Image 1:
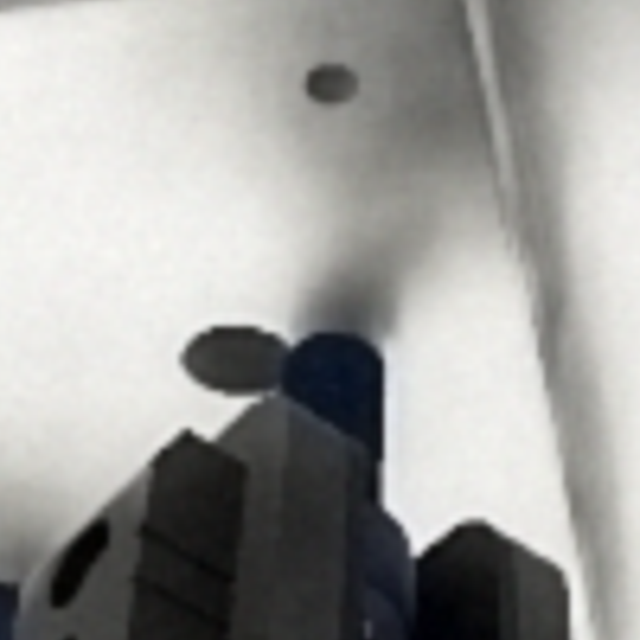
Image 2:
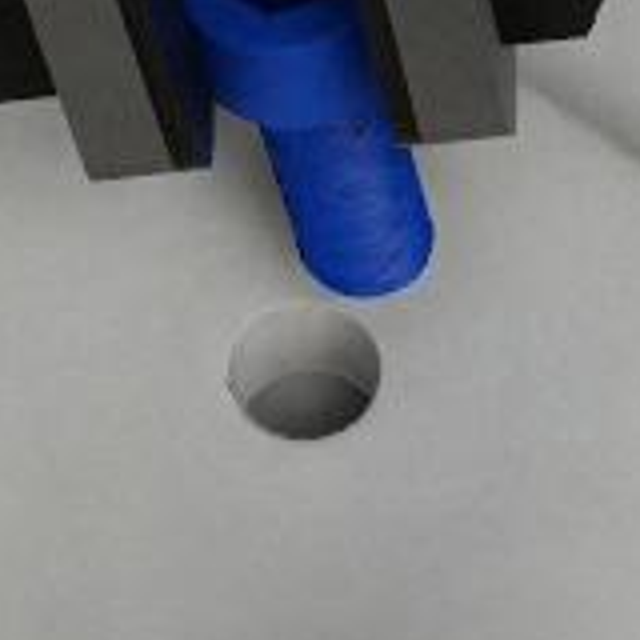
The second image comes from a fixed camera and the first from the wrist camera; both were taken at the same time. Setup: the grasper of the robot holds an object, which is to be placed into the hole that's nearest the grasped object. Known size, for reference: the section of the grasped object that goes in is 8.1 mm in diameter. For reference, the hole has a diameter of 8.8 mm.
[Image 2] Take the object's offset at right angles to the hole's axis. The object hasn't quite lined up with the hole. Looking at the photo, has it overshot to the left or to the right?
It has overshot to the right.
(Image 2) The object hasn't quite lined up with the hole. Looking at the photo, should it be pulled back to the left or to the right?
It should be pulled back to the left.
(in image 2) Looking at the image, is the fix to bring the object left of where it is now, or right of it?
The fix is to bring it left.
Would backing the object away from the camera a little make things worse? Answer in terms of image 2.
Yes
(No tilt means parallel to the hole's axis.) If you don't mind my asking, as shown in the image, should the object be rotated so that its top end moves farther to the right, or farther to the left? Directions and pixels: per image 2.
Its top end should move 8° farther to the right.
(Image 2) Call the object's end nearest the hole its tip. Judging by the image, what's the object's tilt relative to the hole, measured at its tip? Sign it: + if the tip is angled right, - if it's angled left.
8°
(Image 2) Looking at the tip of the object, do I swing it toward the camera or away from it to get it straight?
Away
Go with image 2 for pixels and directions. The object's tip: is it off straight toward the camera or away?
Toward, by 9°.
